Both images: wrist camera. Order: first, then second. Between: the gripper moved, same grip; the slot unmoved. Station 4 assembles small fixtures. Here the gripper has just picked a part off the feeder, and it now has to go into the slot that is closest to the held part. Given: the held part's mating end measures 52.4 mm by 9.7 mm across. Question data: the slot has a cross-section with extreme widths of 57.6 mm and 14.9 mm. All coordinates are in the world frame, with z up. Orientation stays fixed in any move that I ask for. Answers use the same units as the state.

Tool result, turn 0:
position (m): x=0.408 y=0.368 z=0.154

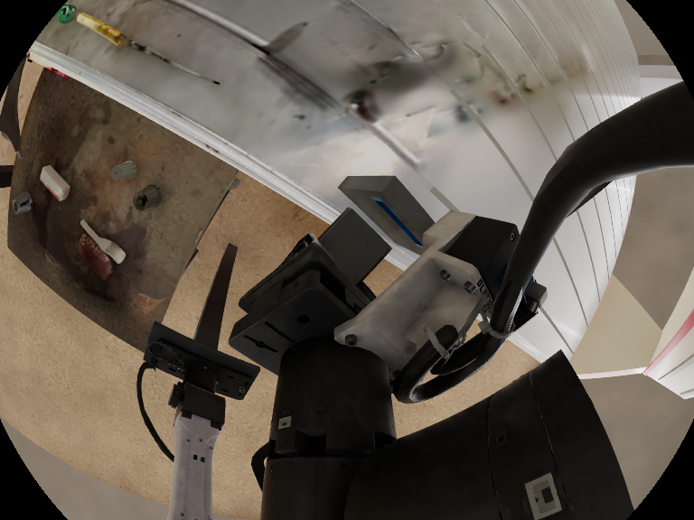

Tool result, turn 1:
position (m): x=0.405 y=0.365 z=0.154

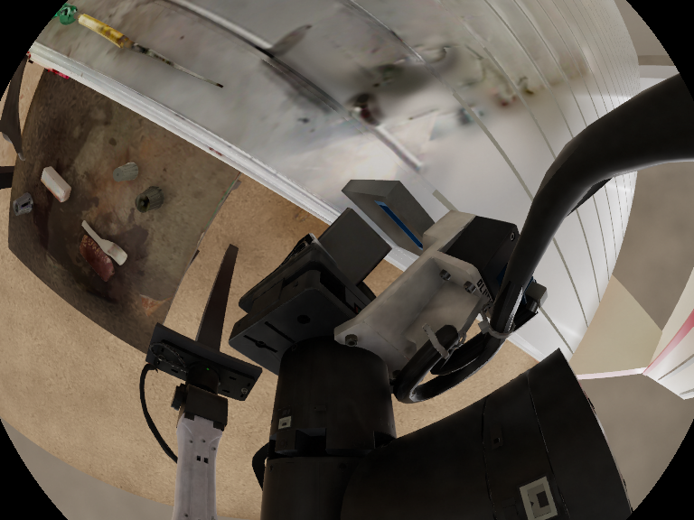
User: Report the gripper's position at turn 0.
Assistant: x=0.408 y=0.368 z=0.154
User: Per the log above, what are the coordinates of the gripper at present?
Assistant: x=0.405 y=0.365 z=0.154
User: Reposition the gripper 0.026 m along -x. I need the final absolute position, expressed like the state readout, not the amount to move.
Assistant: x=0.379 y=0.365 z=0.154
